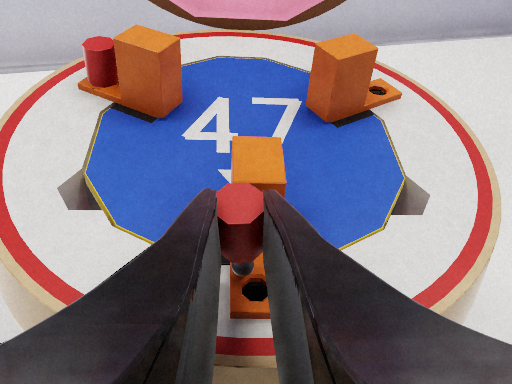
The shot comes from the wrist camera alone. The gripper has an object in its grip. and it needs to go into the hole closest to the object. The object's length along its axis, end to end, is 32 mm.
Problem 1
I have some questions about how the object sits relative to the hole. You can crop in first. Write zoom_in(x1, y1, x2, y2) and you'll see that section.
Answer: zoom_in(200, 180, 340, 320)
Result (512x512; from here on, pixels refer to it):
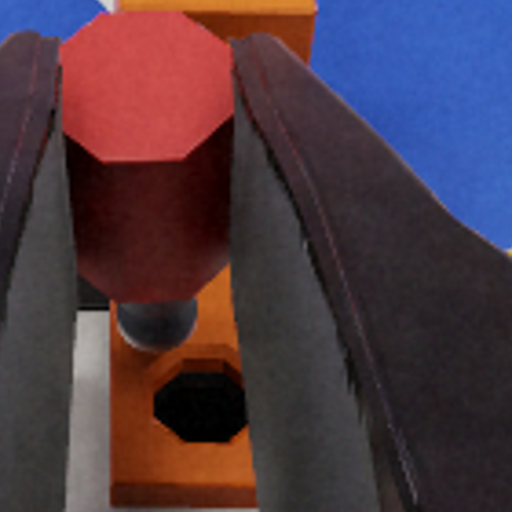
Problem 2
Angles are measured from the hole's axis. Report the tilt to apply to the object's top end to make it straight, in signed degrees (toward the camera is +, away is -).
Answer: -8.7°
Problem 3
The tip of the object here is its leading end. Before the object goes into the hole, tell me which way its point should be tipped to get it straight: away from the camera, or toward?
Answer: Toward
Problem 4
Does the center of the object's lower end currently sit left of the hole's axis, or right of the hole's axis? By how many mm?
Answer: 3.7 mm left
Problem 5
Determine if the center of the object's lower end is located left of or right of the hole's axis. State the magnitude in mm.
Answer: 3.7 mm left
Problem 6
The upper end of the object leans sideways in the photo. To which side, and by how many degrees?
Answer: Left, 4.2°
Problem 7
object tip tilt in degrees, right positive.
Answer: 4.2
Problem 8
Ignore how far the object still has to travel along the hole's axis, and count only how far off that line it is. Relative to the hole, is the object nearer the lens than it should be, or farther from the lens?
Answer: Farther
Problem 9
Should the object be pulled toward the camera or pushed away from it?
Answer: pulled
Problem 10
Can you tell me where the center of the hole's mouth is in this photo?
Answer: (203,393)
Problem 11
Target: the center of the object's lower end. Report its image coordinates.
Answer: (159,340)
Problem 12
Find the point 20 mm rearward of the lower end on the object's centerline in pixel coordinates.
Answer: (148,188)
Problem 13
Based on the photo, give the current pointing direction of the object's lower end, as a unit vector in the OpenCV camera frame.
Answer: [0.02, 0.63, 0.77]
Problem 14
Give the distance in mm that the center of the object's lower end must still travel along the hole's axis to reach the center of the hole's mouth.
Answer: 1.2 mm
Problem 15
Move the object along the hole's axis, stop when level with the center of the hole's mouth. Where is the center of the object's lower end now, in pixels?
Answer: (158,350)
